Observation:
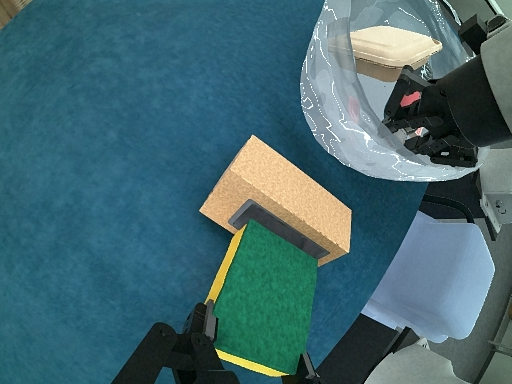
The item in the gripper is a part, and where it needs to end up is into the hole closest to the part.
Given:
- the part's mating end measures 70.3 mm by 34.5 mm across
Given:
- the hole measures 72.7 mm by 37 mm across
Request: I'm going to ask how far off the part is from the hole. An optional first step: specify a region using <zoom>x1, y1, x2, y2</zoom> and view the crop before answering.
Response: <zoom>130, 104, 410, 384</zoom>
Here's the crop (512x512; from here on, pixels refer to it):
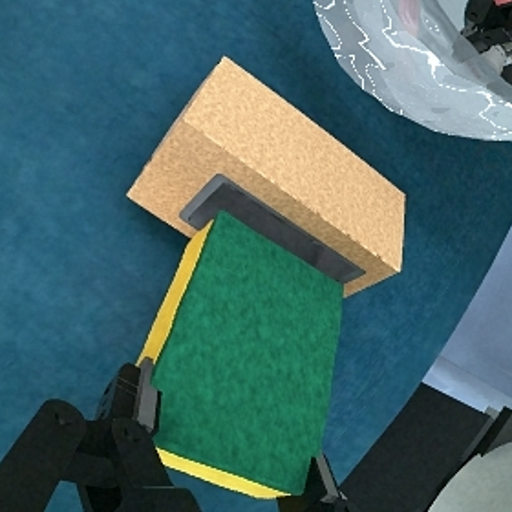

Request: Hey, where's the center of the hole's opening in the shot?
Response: (270, 245)

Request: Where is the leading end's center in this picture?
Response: (265, 264)

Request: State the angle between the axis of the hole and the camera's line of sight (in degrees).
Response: 54

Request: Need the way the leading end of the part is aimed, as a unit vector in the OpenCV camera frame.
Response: [0.26, -0.59, 0.76]

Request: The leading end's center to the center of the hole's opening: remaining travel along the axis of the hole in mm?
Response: 2.7 mm

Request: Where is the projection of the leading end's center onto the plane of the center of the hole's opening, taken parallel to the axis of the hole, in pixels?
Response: (266, 259)

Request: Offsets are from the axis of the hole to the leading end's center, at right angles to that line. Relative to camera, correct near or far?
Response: Near

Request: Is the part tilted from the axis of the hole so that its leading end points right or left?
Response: Left

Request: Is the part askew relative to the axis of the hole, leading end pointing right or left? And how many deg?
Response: 2° left

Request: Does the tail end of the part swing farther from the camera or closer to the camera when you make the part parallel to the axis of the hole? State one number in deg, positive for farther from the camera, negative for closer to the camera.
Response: 5

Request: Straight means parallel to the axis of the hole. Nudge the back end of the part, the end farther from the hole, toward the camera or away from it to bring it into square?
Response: Away from it

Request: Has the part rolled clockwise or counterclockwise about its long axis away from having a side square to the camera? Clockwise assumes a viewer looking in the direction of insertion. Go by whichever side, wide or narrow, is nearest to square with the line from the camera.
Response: Clockwise
